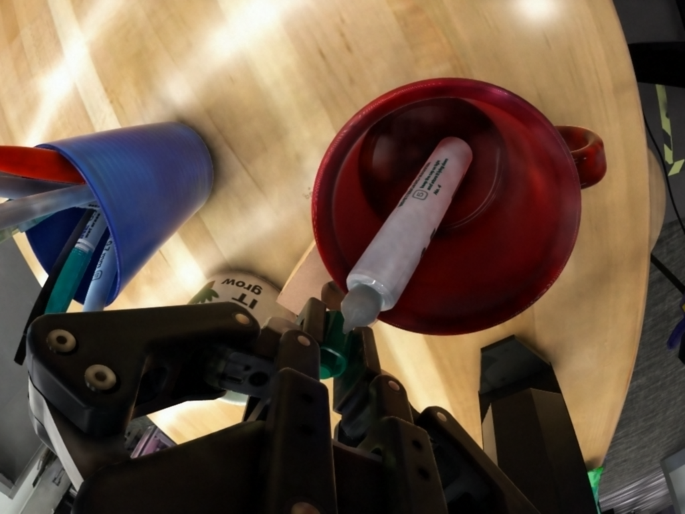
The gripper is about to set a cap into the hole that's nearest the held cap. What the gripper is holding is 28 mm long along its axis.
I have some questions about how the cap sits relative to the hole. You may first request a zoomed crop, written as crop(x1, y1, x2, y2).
crop(240, 190, 430, 380)
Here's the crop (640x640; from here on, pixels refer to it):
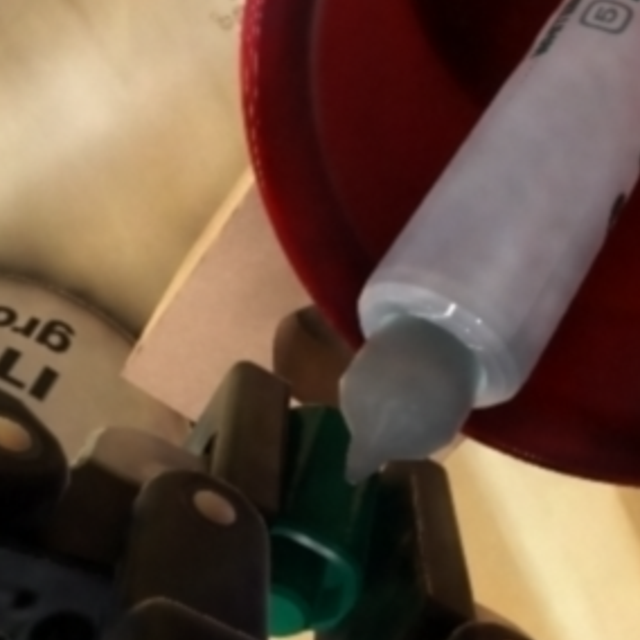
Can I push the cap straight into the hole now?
No. Shift the cap 7.7 mm away from the camera. Then guide it straight in.
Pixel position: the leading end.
x=321, y=450
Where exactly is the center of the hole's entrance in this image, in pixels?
x=344, y=362
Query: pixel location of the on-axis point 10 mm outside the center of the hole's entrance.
x=332, y=403
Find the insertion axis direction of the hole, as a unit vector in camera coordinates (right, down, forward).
[0.17, -0.48, 0.86]
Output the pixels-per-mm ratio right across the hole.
6.7
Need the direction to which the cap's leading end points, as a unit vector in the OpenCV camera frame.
[0.18, -0.49, 0.85]
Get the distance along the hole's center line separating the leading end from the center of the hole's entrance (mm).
29.0 mm
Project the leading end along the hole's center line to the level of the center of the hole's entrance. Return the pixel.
x=358, y=323
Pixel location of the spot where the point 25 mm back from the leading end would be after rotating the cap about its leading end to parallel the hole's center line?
x=278, y=596
